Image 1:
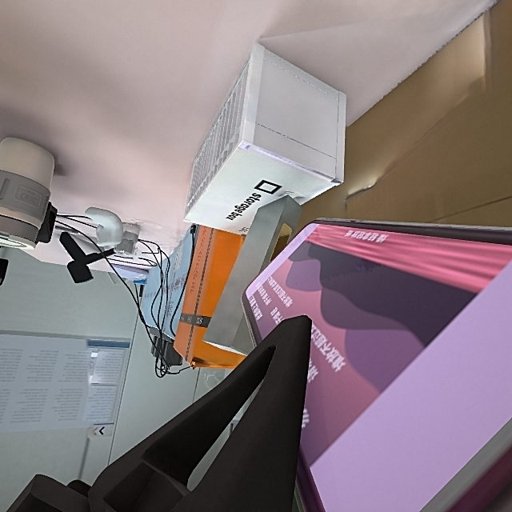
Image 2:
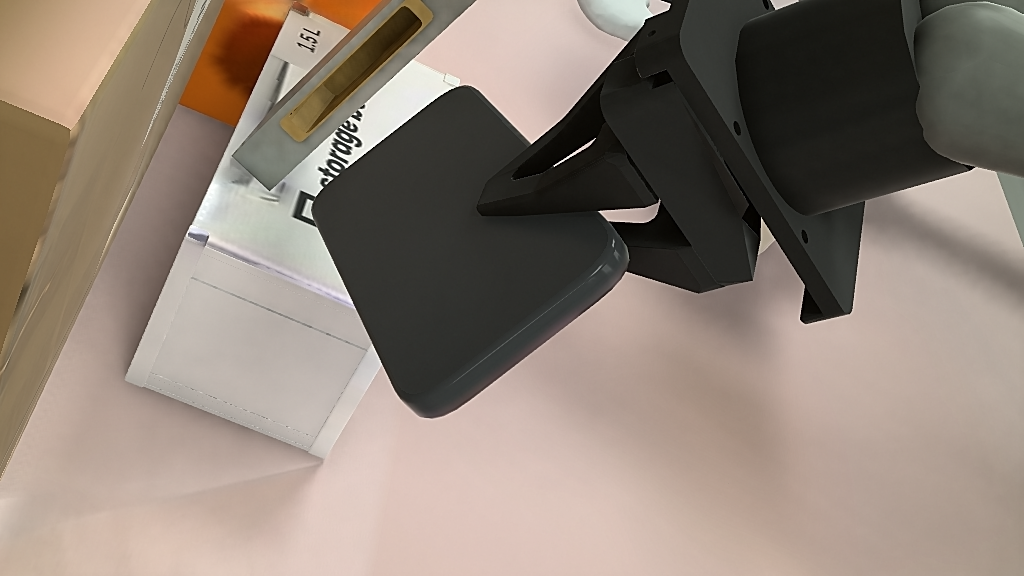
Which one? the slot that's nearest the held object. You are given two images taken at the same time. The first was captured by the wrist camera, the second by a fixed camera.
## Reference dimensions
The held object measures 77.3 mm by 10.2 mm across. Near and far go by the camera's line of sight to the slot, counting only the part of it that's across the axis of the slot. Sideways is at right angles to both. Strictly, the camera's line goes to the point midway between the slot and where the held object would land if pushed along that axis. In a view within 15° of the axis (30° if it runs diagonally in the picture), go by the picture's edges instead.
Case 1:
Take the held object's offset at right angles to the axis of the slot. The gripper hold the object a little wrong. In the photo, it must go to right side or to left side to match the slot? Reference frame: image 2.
Left side

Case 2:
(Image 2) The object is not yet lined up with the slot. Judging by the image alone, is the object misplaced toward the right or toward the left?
Toward the right

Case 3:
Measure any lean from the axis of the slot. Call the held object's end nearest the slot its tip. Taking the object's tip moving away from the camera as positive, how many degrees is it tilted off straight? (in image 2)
26°

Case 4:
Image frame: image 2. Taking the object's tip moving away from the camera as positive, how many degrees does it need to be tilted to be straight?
-26°

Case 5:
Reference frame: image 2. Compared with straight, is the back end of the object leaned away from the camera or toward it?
Toward the camera

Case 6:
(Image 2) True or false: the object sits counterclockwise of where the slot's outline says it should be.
False.

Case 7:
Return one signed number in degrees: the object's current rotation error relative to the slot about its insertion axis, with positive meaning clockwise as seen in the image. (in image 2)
12

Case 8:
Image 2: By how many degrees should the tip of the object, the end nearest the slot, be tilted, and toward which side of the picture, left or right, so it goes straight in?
20° to the right

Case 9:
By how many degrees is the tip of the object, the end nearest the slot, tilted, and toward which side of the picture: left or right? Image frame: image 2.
20° to the left
